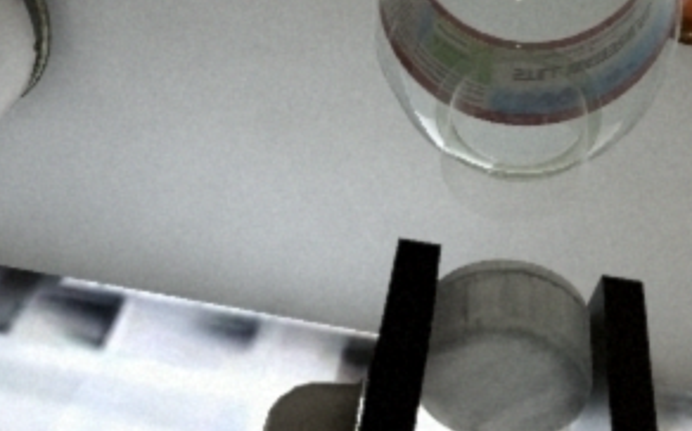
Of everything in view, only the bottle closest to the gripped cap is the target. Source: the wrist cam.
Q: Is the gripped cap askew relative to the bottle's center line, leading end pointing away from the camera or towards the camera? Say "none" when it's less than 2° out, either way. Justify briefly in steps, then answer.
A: If it were straight, the gripped cap would be seen about 51° from end-on
It's seen about 45° from end-on
Its back end leans 51 - 45 = 6° towards the camera, so its leading end points away from the camera
Answer: Away
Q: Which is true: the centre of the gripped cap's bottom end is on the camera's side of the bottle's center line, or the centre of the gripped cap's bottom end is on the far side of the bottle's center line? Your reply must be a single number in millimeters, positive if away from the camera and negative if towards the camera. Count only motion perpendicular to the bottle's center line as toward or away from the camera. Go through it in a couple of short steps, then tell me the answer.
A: Leading end at (504, 323), bottle at (517, 120)
Gap along the axis ≈ 30.6 mm
Pushed straight on, it lands at (513, 200)
Its miss has a component of 80.5 px away from the camera
Scale that way ≈ 4.16 px/mm
Offset = 80.5 / 4.16 = 19.4 mm
Answer: +19.4
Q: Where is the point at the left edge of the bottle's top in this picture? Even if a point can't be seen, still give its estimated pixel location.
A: (434, 114)
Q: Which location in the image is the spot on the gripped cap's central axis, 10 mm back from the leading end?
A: (502, 369)
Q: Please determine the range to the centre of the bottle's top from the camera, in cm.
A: 14.1 cm
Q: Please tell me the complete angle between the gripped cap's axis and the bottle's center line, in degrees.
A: 6
